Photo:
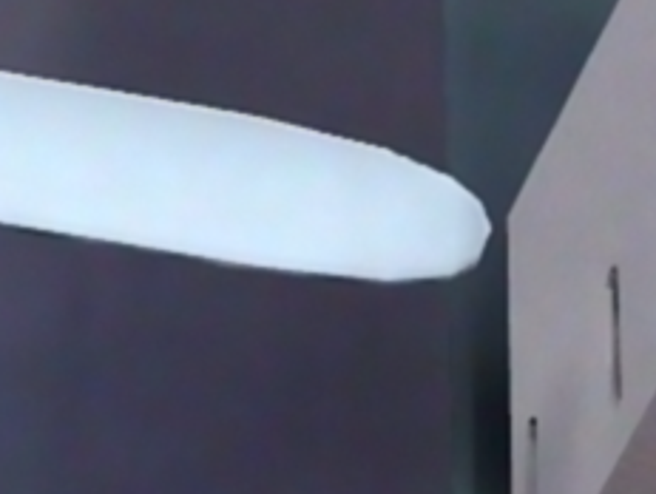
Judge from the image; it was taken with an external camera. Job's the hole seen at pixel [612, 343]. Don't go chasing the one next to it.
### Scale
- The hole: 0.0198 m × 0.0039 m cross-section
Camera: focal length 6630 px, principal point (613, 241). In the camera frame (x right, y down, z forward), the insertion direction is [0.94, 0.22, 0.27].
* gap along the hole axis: 13 mm
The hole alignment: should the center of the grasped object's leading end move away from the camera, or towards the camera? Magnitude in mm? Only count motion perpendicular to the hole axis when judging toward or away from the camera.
7 mm towards
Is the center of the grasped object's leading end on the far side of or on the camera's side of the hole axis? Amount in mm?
7 mm to the far side
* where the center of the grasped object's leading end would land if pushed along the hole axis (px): (610, 263)
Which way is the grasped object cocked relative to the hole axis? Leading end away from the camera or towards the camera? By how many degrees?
3° towards
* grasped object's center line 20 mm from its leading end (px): (293, 202)
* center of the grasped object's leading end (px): (487, 235)
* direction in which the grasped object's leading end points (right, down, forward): [0.96, 0.17, 0.22]
